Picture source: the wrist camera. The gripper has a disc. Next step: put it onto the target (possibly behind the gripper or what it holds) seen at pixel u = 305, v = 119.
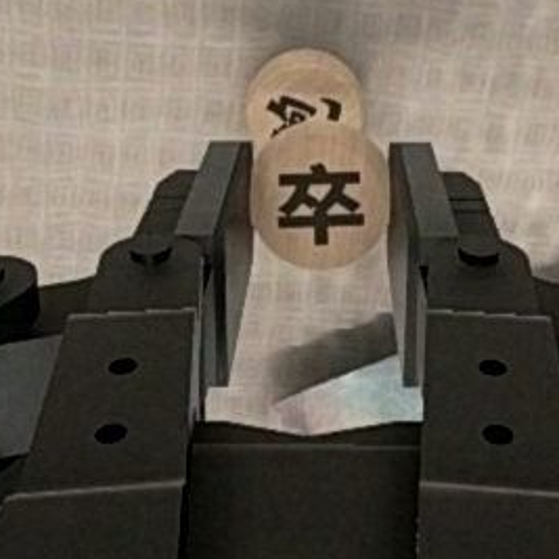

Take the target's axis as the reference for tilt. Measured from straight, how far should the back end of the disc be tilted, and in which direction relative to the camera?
11°, away from the camera
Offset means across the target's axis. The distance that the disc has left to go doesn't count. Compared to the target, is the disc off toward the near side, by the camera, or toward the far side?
Toward the near side, 2 mm.
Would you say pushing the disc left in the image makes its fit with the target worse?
No
